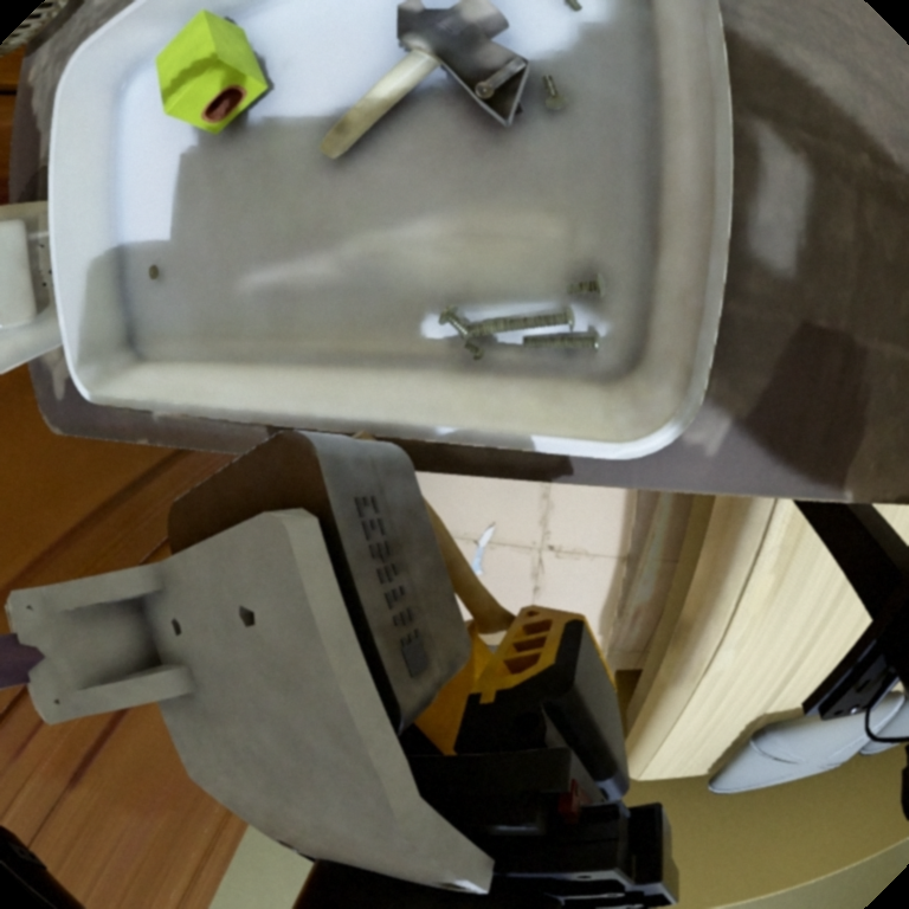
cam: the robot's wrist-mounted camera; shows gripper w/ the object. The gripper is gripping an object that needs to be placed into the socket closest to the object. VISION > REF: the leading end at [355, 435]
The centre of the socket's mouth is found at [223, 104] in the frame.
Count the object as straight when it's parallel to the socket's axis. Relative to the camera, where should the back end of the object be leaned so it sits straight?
Toward the camera

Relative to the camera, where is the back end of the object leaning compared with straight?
Away from the camera

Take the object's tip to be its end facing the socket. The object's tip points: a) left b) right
a

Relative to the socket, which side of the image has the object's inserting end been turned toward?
Left

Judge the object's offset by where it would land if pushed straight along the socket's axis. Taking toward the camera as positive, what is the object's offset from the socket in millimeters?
-3.6 mm

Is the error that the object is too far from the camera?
Yes

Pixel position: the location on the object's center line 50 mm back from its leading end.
[449, 564]

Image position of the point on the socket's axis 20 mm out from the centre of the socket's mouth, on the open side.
[235, 138]

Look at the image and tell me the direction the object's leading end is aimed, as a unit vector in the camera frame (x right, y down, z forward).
[-0.49, -0.78, -0.39]

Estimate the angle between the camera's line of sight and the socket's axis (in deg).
40.4 degrees

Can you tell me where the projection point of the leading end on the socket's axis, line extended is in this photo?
[355, 435]

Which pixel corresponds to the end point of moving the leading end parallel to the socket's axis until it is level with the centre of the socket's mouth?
[225, 111]

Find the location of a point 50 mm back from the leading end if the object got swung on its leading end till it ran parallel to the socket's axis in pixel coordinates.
[436, 596]

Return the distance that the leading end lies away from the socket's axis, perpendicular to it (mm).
3.6 mm
